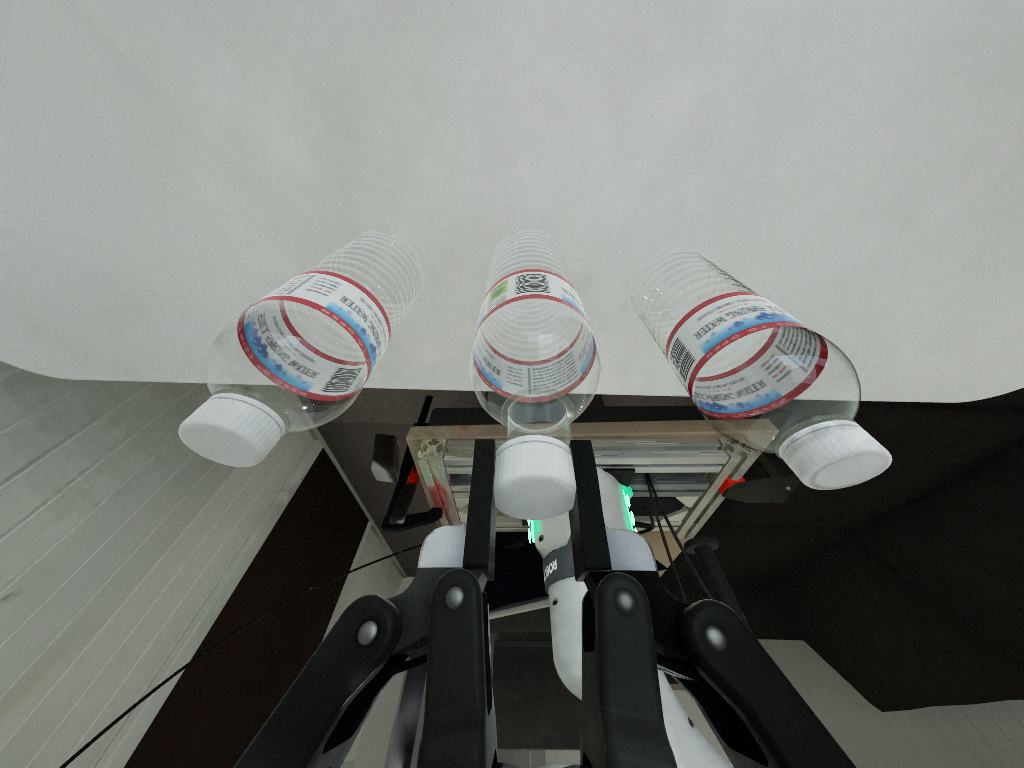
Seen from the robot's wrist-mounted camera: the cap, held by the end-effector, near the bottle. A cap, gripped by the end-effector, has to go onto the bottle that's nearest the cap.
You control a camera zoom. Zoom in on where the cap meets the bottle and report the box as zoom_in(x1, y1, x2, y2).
zoom_in(460, 380, 640, 560)
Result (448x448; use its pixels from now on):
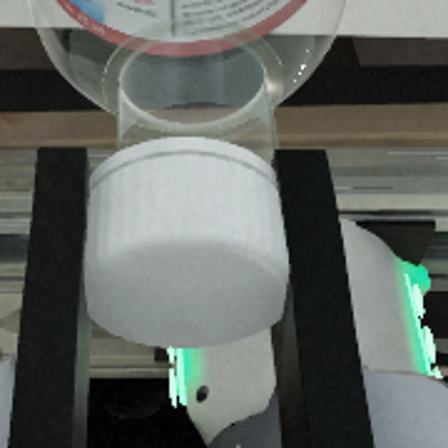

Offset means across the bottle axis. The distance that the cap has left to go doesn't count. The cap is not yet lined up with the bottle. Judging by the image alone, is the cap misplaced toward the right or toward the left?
Toward the left

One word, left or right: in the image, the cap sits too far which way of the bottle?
left
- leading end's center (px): [182, 203]
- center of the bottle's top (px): [193, 90]
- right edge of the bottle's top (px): [285, 86]
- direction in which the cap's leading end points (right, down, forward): [0.02, -0.63, 0.78]
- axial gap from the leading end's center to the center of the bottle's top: 21.7 mm
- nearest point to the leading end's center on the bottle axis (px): [200, 203]
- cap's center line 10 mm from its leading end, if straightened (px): [185, 267]
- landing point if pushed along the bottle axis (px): [177, 90]
